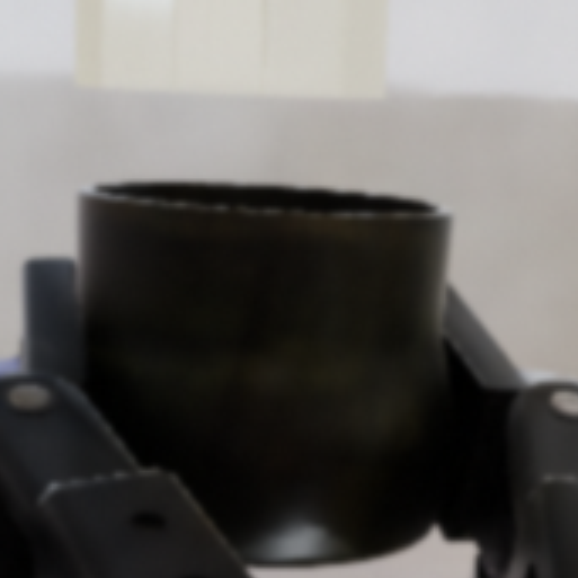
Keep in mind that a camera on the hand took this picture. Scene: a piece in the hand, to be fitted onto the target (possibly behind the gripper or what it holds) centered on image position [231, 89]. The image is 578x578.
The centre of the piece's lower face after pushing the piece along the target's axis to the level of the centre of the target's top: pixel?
[270, 94]

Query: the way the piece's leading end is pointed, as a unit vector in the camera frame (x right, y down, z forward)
[0.01, -0.97, -0.24]

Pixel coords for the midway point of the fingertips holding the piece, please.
[231, 316]

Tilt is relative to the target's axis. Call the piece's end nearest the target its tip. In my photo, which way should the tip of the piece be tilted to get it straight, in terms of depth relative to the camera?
Toward the camera

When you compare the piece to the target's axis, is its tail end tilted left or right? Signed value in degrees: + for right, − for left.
0

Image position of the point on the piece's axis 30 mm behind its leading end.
[253, 430]

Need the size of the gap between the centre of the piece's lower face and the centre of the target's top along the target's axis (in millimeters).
12.4 mm

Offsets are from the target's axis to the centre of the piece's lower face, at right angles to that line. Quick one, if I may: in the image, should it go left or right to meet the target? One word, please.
left

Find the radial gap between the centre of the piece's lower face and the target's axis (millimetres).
14.8 mm

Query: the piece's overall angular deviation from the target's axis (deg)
2 degrees
